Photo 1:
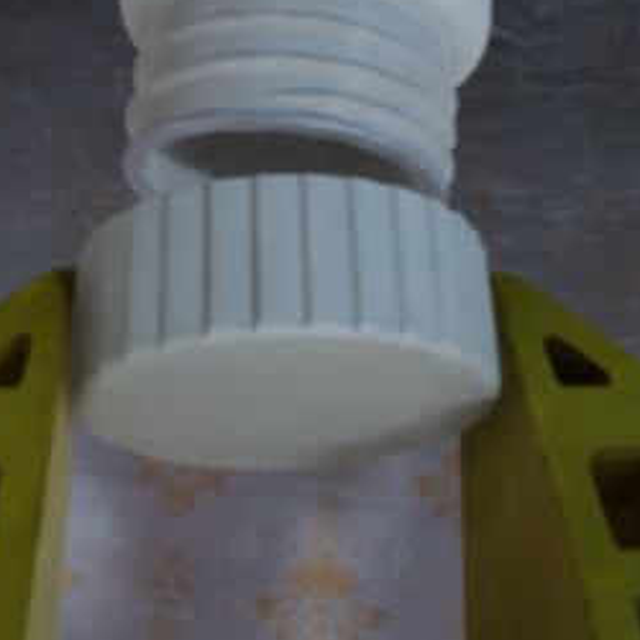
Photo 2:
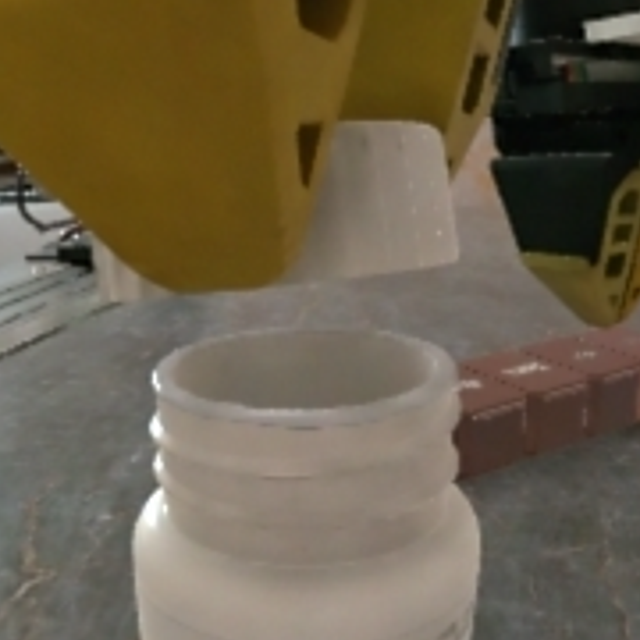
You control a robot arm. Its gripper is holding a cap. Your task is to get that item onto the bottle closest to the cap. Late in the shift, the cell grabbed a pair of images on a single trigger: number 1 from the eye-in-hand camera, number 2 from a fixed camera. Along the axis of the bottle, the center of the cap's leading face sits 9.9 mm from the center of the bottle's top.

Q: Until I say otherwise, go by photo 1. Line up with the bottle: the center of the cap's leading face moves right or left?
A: left
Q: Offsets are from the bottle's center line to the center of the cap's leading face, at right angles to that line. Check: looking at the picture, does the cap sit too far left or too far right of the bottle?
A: Too far right
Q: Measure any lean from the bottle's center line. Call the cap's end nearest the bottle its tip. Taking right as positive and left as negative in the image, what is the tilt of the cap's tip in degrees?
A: -7°
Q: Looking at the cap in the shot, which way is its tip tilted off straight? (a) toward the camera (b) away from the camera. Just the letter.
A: b
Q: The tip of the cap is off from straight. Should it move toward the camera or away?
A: toward
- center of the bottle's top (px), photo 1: (283, 191)
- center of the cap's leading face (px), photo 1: (282, 271)
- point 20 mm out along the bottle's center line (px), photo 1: (262, 374)
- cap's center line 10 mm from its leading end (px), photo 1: (285, 364)
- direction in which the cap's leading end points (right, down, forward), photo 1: [-0.03, -0.83, 0.56]
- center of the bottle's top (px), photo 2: (303, 363)
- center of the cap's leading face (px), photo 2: (278, 277)
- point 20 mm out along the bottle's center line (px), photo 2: (294, 191)
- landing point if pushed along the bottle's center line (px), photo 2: (283, 360)
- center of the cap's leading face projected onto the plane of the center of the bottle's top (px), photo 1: (292, 183)
